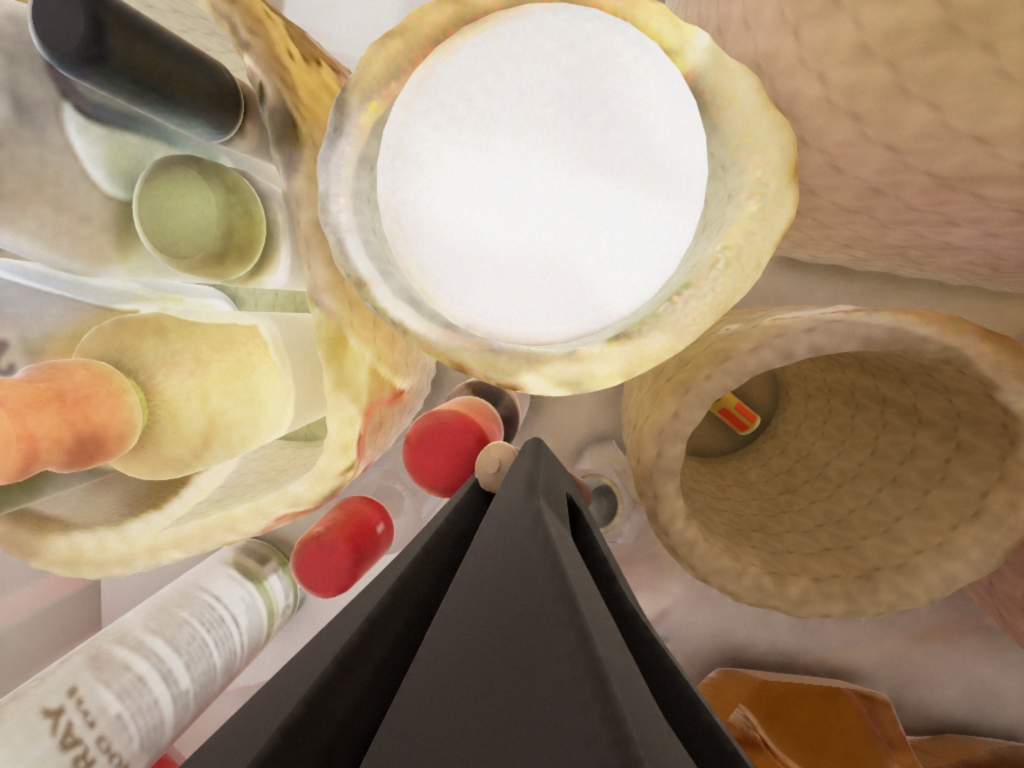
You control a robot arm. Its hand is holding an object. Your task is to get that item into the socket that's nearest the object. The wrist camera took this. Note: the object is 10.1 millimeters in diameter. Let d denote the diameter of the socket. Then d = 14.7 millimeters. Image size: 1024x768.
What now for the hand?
Shift the object 1.6 mm closer to the camera. Then push it straight in.

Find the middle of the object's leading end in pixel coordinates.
(575, 495)

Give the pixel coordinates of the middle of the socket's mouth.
(594, 503)

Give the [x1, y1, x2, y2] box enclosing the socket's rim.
[571, 479, 617, 529]

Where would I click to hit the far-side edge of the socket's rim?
(572, 497)

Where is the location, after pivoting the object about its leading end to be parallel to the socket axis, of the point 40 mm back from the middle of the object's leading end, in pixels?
(504, 475)

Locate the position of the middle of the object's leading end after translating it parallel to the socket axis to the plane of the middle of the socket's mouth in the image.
(589, 499)

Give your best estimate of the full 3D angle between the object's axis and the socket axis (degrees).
2°
